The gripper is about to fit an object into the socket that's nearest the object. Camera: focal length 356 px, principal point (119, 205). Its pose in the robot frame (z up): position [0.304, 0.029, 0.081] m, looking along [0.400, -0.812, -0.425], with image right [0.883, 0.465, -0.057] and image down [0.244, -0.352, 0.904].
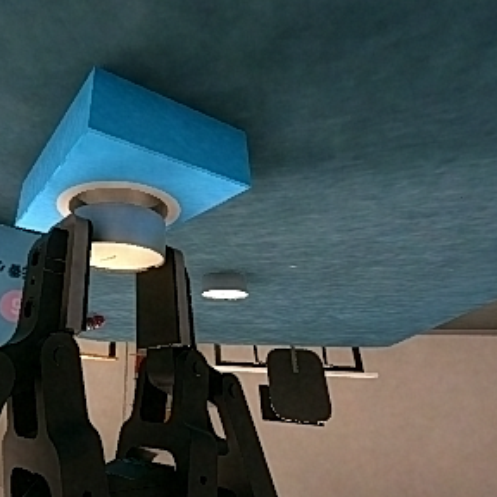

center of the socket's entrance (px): (118, 211)
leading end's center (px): (117, 222)
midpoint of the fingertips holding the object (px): (116, 254)
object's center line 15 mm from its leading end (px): (114, 258)
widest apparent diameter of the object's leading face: 96 px
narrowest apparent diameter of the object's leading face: 37 px
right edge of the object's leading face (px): (165, 225)
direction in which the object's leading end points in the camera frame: [0.06, -0.90, 0.42]
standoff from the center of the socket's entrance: 4.1 mm
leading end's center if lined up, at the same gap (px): (117, 220)
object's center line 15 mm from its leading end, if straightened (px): (115, 258)
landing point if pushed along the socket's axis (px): (118, 212)

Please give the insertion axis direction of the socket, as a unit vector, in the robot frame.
[0.00, 0.00, -1.00]

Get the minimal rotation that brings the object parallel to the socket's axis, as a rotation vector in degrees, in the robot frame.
[0, 0, 0]

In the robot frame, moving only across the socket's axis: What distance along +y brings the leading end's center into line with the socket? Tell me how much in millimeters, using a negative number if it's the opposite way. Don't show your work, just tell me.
1.7

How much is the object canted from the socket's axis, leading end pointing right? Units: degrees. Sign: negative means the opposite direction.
0
